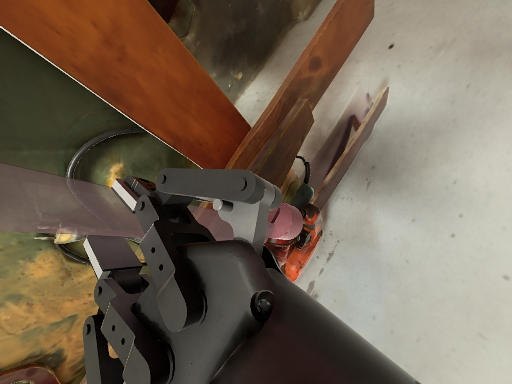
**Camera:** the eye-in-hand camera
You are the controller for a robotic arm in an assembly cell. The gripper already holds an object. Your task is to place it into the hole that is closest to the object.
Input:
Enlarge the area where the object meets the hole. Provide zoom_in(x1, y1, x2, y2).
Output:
zoom_in(200, 180, 300, 280)
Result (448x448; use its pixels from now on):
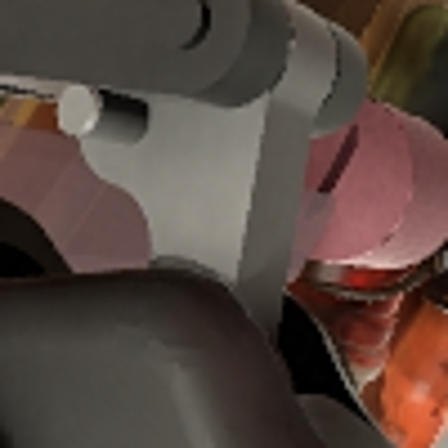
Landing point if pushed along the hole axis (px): (315, 241)
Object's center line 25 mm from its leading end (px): (278, 236)
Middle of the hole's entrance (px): (333, 174)

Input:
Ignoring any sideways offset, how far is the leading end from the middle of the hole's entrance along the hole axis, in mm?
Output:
Hard to tell from this far: about 0 to 22 mm. A closer look would settle it.
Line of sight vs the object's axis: 29°

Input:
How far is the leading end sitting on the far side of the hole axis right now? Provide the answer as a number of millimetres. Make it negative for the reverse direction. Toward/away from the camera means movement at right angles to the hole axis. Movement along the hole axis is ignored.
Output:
2.6

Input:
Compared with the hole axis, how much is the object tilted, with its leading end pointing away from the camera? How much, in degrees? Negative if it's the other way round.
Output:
1

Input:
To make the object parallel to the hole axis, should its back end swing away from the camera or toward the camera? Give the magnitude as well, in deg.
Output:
1° away
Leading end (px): (314, 241)

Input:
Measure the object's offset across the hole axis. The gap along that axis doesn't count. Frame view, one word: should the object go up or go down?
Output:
up

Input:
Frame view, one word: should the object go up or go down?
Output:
up
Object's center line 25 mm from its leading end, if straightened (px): (277, 236)
